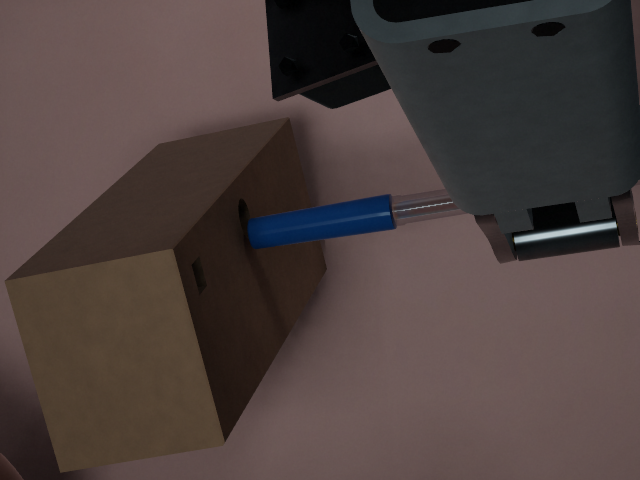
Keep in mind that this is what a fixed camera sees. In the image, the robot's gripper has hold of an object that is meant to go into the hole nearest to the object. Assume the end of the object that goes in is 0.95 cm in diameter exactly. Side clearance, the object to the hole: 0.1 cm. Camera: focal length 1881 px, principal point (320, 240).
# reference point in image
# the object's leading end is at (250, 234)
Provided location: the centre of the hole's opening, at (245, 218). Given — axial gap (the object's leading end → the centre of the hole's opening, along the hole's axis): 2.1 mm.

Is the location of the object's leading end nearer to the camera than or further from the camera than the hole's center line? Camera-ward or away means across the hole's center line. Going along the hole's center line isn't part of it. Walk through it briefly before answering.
Leading end at (250, 234), hole at (245, 218)
Gap along the axis ≈ 2.1 mm
Pushed straight in, it lands at (243, 235)
Its miss has a component of 4.6 px nearer to the camera
Scale that way ≈ 0.95 px/mm
Offset = 4.6 / 0.95 = 4.8 mm
Answer: Nearer

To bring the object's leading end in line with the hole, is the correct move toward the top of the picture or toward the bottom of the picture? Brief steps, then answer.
Leading end at (250, 234), hole at (245, 218)
Gap along the axis ≈ 2.1 mm
Pushed straight in, it lands at (243, 235)
Its miss has a component of 16.6 px toward the bottom of the picture
Scale that way ≈ 3.57 px/mm
Offset = 16.6 / 3.57 = 4.6 mm
Answer: Up
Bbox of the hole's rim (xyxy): [238, 198, 251, 238]
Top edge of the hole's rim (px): (241, 198)
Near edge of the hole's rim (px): (239, 219)
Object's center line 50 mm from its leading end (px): (425, 206)
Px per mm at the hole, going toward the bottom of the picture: 3.6
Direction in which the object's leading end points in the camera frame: [-0.96, 0.15, 0.22]
